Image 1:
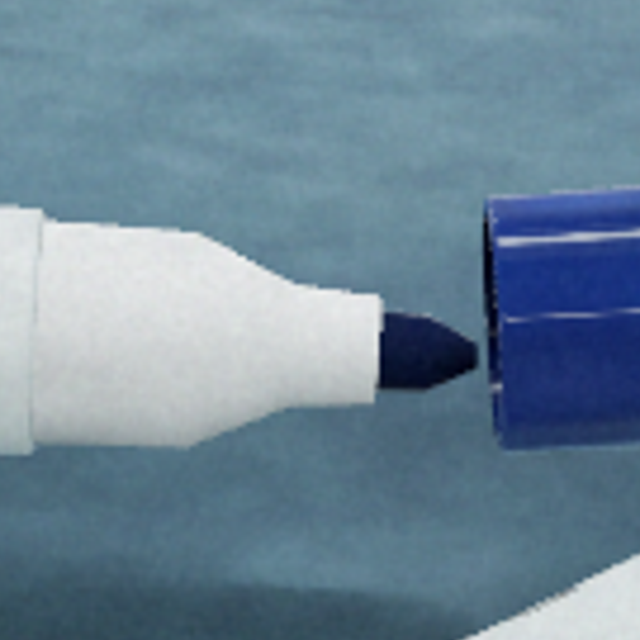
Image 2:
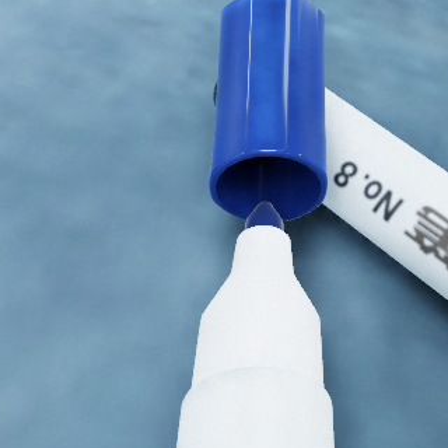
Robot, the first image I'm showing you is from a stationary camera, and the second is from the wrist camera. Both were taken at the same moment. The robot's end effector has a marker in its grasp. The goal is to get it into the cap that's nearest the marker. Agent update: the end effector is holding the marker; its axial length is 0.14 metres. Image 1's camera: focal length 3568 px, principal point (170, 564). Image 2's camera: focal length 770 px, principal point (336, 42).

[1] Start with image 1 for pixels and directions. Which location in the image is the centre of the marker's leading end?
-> (476, 356)
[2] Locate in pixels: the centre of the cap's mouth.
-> (492, 325)
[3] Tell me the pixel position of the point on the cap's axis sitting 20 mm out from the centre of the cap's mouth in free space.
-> (154, 347)
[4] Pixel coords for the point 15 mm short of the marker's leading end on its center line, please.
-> (224, 342)
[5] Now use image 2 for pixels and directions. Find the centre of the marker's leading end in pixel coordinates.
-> (265, 205)
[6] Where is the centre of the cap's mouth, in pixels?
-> (268, 189)
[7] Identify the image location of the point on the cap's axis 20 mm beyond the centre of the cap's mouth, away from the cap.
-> (265, 345)
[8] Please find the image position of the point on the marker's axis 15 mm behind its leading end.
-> (261, 309)
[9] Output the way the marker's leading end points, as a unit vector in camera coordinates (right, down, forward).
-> [-0.05, -0.58, 0.81]
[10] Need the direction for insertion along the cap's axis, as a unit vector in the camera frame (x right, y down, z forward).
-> [-0.04, -0.68, 0.73]
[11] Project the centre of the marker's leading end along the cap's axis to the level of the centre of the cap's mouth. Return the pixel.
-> (265, 199)
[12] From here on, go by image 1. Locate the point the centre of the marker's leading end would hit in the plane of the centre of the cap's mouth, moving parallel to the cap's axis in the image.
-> (492, 354)
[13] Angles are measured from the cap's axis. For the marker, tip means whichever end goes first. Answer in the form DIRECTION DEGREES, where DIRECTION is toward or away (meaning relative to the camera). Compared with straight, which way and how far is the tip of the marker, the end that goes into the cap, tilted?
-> away 2
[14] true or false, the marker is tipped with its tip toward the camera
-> false
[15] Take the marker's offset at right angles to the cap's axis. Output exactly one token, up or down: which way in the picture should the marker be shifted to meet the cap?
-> up
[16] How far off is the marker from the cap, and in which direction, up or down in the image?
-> 2 mm down
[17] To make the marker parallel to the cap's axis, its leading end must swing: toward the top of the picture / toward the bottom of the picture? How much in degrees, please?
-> 7° up
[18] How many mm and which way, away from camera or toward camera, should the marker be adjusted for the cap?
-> 1 mm toward the camera.
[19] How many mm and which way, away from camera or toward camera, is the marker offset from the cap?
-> 1 mm away from the camera.
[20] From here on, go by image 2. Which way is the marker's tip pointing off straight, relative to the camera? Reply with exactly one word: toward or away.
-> away
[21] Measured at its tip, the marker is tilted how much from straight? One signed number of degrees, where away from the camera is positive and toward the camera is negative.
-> +7°
